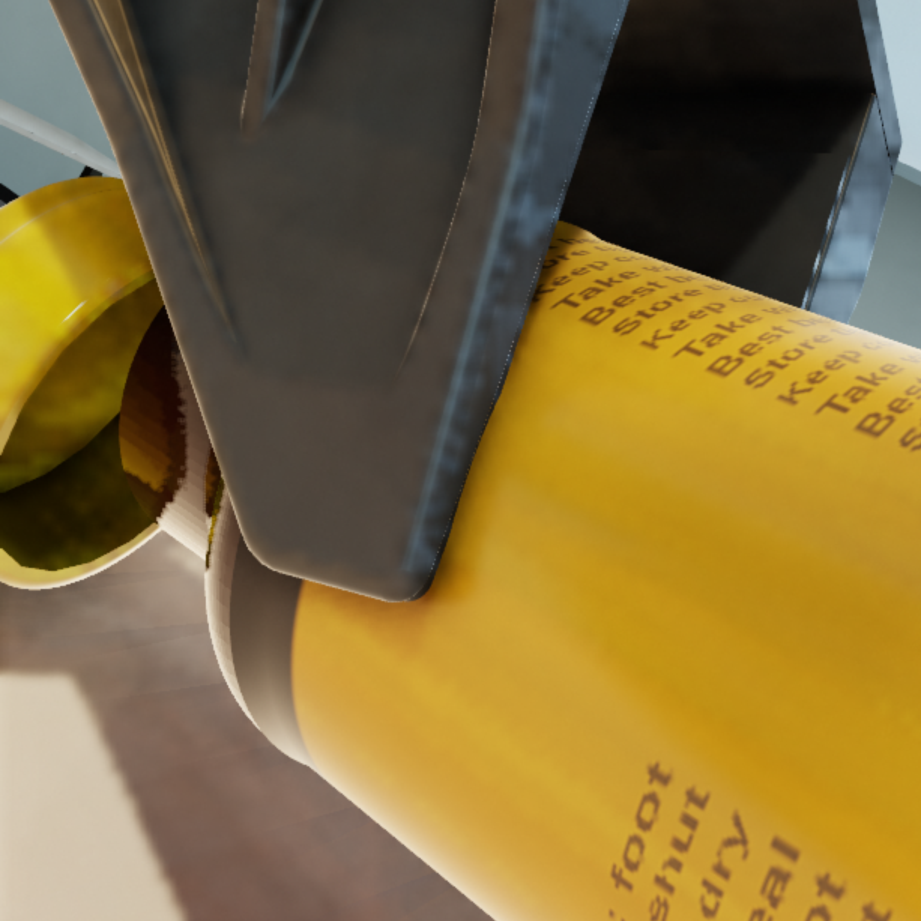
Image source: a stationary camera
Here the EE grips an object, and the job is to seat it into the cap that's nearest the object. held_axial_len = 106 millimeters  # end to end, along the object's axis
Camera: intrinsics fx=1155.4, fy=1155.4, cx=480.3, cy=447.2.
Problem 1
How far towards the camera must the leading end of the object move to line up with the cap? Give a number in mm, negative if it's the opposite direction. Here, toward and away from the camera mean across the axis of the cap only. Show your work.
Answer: Leading end at (268, 394), cap at (143, 422)
Gap along the axis ≈ 8.7 mm
Pushed straight in, it lands at (203, 348)
Its miss has a component of 2.3 px farther from the camera
Scale that way ≈ 5.09 px/mm
Offset = 2.3 / 5.09 = 0.5 mm
So: 0.5
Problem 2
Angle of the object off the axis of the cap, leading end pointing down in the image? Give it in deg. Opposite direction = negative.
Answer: 4
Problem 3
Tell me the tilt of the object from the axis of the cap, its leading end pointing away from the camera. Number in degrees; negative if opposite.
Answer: 20
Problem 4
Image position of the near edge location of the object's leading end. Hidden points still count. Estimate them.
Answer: (158, 311)
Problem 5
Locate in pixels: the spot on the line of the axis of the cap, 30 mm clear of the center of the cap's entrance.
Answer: (377, 598)
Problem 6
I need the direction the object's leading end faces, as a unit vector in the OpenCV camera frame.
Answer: [-0.73, -0.37, 0.57]
